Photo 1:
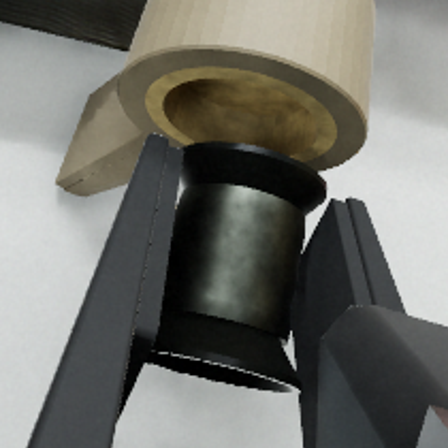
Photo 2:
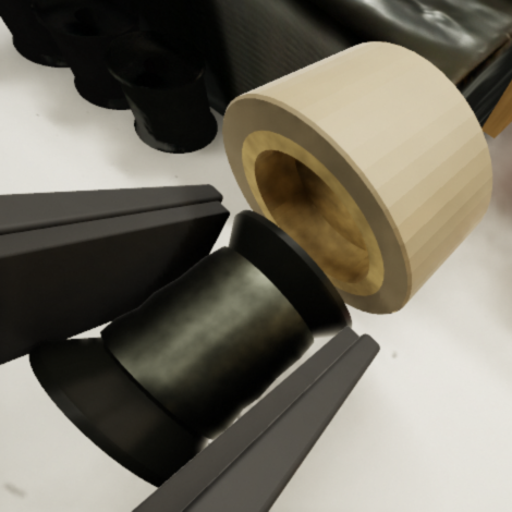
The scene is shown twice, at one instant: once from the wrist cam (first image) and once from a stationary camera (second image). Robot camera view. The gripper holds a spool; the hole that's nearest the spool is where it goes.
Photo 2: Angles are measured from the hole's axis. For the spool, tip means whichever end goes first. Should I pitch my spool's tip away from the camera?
Yes.
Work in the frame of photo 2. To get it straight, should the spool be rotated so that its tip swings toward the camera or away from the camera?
Away from the camera
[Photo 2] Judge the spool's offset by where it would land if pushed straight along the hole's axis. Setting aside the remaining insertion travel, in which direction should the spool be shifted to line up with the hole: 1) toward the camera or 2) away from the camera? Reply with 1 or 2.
1
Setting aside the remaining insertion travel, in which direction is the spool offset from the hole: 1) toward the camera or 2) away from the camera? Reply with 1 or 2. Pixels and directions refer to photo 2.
2
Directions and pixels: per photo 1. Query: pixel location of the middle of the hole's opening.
(239, 121)
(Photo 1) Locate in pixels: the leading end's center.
(249, 176)
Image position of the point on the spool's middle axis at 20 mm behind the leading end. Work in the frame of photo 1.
(227, 283)
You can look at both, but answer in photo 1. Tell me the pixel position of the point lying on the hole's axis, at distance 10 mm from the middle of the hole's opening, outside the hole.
(229, 168)
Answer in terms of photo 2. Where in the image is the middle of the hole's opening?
(309, 222)
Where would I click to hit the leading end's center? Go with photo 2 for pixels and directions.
(294, 275)
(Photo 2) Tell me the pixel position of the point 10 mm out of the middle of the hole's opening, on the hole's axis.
(269, 252)
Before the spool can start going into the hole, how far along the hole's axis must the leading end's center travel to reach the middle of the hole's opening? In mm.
8.6 mm
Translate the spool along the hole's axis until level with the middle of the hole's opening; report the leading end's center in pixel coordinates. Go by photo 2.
(326, 249)
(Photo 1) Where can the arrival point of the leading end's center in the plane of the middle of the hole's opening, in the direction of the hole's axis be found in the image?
(257, 137)
